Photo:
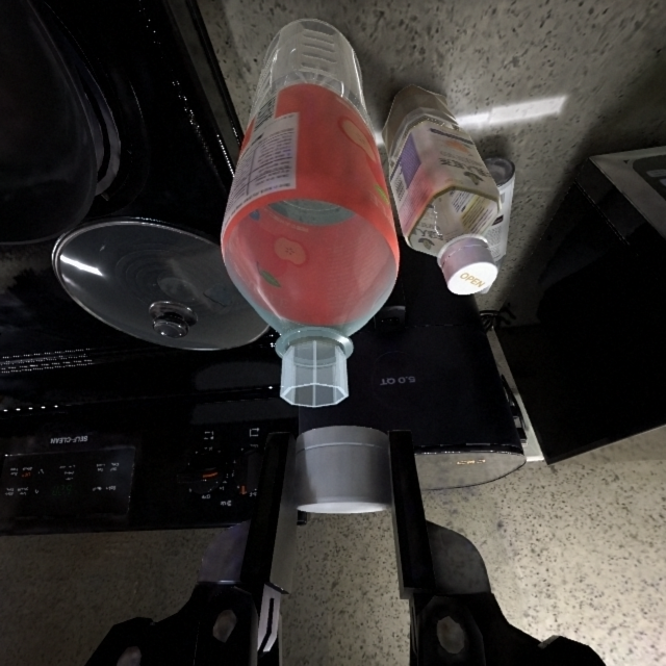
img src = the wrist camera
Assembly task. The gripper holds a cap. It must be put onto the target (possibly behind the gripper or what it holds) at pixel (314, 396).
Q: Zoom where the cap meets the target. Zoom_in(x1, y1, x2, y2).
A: zoom_in(230, 350, 430, 550)
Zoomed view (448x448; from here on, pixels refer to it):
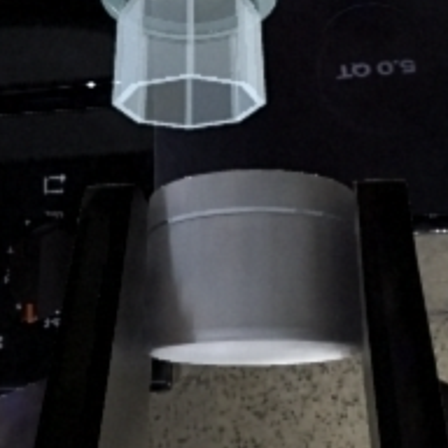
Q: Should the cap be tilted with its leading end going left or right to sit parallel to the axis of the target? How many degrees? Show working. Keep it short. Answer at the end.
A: Leading end at (252, 201)
20 mm back along its center line: (257, 353)
If it were straight, that would be at (259, 353)
The difference has a component of 2.6 px left
At about 7.41 px/mm, that's 2.6 / 7.41 = 0.4 mm
Its tail end leans asin(0.4 / 20) = 1° that way, so its leading end points right
Answer: left, 1°
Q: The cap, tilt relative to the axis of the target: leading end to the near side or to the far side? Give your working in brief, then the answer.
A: If it were straight, the cap would be seen about 78° from end-on
It's seen about 74° from end-on
Its tail end leans 78 - 74 = 4° to the near side, so its leading end points to the far side
Answer: far side
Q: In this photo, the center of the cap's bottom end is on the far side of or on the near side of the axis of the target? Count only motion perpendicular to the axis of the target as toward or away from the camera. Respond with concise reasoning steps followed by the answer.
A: Leading end at (252, 201), target at (189, 103)
Gap along the axis ≈ 17.3 mm
Pushed straight on, it lands at (247, 94)
Its miss has a component of 8.4 px to the near side
Scale that way ≈ 2.14 px/mm
Offset = 8.4 / 2.14 = 3.9 mm
Answer: near side
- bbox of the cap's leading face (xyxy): [149, 167, 355, 228]
